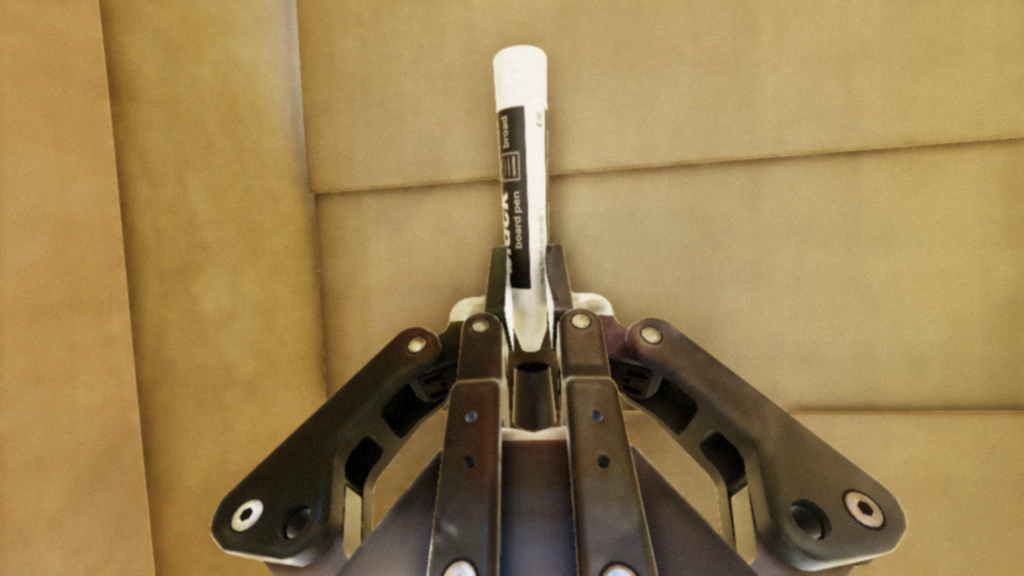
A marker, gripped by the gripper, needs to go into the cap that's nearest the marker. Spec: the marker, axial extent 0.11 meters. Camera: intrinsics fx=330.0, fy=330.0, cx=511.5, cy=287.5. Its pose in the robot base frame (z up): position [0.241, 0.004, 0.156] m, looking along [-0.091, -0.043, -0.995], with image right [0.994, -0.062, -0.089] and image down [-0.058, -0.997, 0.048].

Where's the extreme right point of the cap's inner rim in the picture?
(549, 367)
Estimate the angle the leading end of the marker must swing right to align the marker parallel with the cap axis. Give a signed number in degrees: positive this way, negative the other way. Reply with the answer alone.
0
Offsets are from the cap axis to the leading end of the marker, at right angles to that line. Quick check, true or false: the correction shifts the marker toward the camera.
True
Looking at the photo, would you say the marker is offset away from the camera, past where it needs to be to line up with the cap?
Yes
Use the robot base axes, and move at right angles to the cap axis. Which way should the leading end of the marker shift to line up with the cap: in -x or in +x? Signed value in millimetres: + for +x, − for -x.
+0.4
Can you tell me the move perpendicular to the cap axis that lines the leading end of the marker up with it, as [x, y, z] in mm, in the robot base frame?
[0.4, 0.0, 3.6]
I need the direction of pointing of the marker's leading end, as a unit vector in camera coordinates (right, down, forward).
[0.05, 0.97, 0.25]
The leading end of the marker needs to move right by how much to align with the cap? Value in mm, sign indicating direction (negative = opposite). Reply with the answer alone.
+0.2
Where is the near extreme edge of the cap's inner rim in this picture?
(532, 372)
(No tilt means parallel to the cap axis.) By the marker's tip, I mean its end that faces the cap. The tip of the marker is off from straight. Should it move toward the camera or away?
toward
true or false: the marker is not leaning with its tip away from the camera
false
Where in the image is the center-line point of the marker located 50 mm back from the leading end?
(526, 230)
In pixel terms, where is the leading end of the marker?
(530, 347)
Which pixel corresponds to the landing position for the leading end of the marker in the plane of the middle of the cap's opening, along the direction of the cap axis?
(531, 365)
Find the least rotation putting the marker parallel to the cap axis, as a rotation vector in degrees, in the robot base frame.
[-12, 0, 1]
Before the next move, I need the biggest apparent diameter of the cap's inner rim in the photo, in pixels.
34 px
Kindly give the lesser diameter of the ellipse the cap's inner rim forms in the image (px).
10 px
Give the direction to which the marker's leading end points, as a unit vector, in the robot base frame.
[-0.03, -0.98, -0.21]
